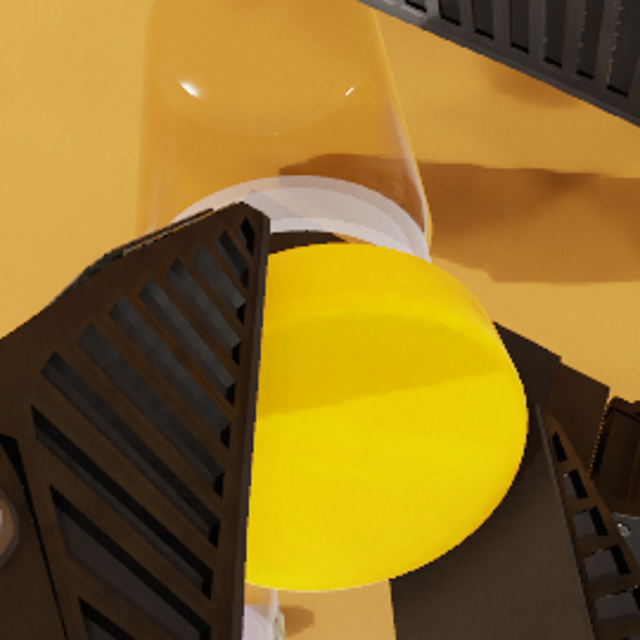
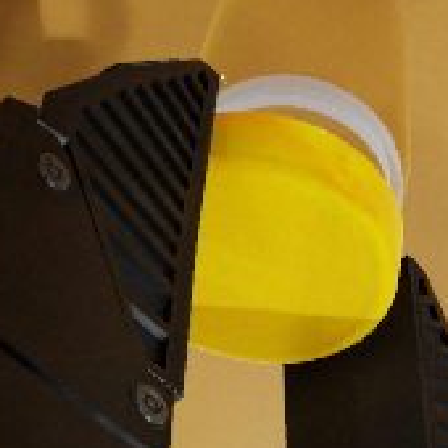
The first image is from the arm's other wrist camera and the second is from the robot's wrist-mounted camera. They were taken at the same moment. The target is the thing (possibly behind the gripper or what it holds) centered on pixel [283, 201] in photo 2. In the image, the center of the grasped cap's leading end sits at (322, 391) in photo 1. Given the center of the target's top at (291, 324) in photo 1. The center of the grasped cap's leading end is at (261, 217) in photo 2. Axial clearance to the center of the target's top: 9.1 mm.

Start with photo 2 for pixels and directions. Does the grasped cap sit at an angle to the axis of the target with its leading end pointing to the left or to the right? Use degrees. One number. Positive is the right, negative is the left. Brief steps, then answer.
Leading end at (261, 217)
10 mm back along its center line: (250, 263)
If it were straight, that would be at (254, 252)
The difference has a component of 2.6 px to the left
At about 6.76 px/mm, that's 2.6 / 6.76 = 0.4 mm
Its tail end leans asin(0.4 / 10) = 2° that way, so its leading end points to the right
=> 2

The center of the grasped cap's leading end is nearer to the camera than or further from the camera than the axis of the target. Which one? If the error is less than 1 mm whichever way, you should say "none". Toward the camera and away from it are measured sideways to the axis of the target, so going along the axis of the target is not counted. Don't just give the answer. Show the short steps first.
Photo 2: leading end at (261, 217), target at (283, 201)
Photo 1: leading end at (322, 391), target at (291, 324)
Let g be the gap along the axis, d the offset away from photo 2's camera, and s the offset to the right in photo 2
s ≈ -3.1 mm
In photo 2 it looks 3.0 mm out along the axis: 0.5 g + 0.86 d + 0.01 s = 3.0
In photo 1 it looks 8.4 mm out along the axis: 0.78 g - 0.63 d - 0.07 s = 8.4
Solving: g = 9.1 mm, d = -1.8 mm
=> Nearer

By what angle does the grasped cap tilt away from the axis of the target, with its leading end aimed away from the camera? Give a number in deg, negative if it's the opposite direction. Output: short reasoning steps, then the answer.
Leading end at (261, 217)
10 mm back along its center line: (250, 263)
If it were straight, that would be at (254, 252)
The difference has a component of 13.5 px further from the camera
At about 5.66 px/mm, that's 13.5 / 5.66 = 2.4 mm
Its tail end leans asin(2.4 / 10) = 14° that way, so its leading end points nearer to the camera
=> -14

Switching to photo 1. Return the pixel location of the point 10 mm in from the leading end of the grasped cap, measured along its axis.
(336, 450)

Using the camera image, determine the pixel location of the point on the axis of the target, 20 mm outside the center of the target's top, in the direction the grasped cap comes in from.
(306, 464)

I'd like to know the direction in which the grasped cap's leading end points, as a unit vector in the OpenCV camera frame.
[-0.11, -0.45, 0.89]

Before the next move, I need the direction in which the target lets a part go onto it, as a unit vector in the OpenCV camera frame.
[-0.06, -0.65, 0.76]

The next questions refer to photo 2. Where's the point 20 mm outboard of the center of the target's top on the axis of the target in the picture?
(273, 268)

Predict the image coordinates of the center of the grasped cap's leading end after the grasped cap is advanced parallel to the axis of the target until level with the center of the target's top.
(266, 188)

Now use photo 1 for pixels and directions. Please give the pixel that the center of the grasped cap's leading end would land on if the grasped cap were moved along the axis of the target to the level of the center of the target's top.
(315, 332)

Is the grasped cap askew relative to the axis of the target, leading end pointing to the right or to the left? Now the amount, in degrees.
Left, 4 deg

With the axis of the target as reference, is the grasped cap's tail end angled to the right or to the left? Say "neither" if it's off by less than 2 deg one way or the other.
Right

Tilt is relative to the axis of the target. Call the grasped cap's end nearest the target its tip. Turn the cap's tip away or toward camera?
toward

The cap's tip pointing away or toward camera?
away
